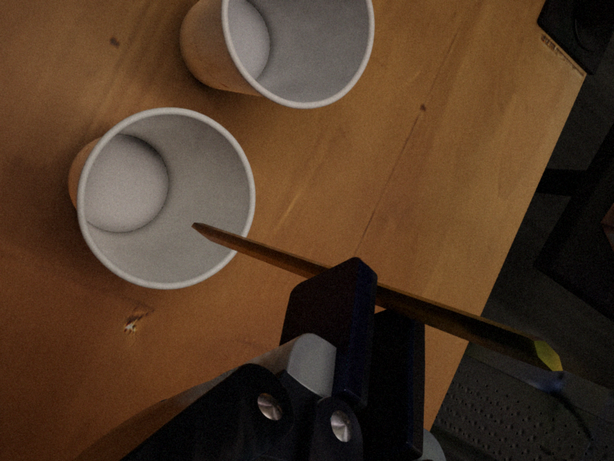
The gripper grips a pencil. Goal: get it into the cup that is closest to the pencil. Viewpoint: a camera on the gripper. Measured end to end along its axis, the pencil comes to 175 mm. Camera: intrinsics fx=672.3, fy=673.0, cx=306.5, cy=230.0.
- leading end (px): [192, 226]
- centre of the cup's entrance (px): [172, 200]
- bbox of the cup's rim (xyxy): [84, 114, 251, 283]
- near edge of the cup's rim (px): [89, 170]
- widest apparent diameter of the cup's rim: 171 px
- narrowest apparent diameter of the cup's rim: 164 px
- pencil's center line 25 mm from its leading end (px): [216, 235]
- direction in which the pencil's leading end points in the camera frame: [-0.50, -0.13, 0.86]
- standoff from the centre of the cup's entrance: 63.6 mm
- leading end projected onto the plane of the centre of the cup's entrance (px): [146, 209]
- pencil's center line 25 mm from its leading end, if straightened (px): [215, 236]
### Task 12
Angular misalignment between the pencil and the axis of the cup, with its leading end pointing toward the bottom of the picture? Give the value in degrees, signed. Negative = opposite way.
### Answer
1
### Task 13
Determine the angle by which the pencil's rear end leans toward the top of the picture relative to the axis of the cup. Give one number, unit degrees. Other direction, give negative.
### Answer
1
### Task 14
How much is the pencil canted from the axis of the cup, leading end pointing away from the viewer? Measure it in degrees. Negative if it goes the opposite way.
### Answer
0
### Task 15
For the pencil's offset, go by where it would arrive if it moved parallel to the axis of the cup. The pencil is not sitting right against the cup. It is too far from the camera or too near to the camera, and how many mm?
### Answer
Too near to the camera, by 10.9 mm.
